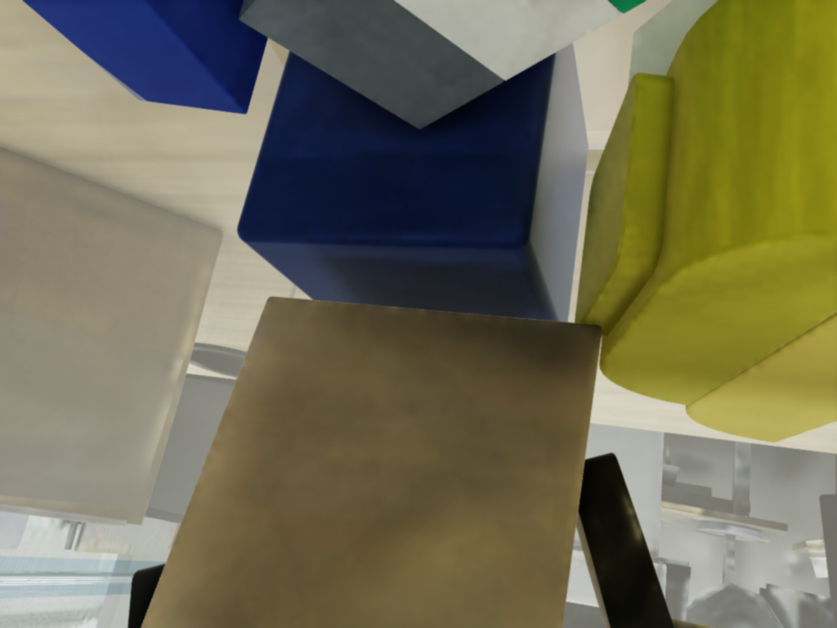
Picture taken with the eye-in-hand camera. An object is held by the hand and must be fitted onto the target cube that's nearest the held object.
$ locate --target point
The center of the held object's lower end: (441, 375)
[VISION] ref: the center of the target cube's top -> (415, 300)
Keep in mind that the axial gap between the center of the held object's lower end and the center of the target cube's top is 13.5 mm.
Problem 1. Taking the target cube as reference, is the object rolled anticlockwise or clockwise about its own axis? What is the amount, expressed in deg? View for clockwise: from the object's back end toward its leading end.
clockwise, 9 degrees
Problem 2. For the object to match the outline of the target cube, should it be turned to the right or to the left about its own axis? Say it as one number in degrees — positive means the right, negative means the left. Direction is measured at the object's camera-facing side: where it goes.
-9
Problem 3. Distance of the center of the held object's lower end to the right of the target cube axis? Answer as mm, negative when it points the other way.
+7.5
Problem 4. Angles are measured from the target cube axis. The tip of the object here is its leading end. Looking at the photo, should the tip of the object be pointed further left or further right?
It should be pointed further left.
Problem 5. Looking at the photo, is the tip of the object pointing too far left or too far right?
It's pointing too far right.
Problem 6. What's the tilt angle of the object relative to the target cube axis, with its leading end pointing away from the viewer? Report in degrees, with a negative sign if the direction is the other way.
+6
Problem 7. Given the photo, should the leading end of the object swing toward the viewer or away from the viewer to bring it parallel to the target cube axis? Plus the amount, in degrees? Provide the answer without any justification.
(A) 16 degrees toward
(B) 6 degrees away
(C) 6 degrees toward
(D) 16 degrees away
C
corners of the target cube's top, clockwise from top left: (230, 236), (524, 245), (565, 352), (348, 334)
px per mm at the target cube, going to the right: 5.3
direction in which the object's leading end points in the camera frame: [0.20, -0.89, 0.42]
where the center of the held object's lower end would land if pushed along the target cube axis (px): (453, 307)
